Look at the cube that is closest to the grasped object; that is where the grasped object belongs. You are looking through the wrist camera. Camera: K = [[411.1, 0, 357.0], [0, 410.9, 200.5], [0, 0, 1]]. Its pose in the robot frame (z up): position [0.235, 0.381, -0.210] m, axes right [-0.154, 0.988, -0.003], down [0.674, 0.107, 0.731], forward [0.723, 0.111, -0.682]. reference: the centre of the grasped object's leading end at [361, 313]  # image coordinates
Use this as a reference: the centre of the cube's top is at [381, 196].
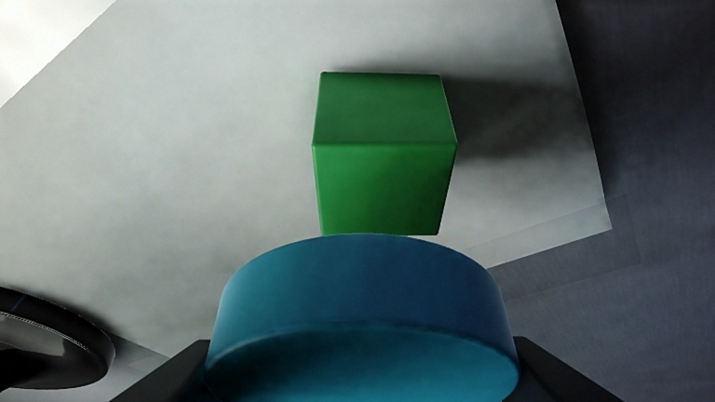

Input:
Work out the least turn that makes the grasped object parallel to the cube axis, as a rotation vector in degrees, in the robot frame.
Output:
[0, -1, 0]
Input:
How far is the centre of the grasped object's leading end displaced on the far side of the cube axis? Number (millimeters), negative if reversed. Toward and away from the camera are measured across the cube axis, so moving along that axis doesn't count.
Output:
11.2
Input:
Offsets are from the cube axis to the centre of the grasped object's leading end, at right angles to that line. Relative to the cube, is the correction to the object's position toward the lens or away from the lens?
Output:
Toward the lens
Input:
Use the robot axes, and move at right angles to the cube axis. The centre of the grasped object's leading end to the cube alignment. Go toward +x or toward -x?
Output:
-x
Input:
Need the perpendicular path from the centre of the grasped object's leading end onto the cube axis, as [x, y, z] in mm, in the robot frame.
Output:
[-11.9, 2.4, 0.0]
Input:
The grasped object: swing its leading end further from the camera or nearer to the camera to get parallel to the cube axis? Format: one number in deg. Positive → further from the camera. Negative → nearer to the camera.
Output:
1
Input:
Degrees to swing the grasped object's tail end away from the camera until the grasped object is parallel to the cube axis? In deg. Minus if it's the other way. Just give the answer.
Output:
-1
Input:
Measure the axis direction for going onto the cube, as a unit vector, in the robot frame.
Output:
[0.00, 0.00, -1.00]
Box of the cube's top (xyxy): [309, 144, 461, 237]
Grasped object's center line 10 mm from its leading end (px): [361, 366]
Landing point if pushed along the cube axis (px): [361, 231]
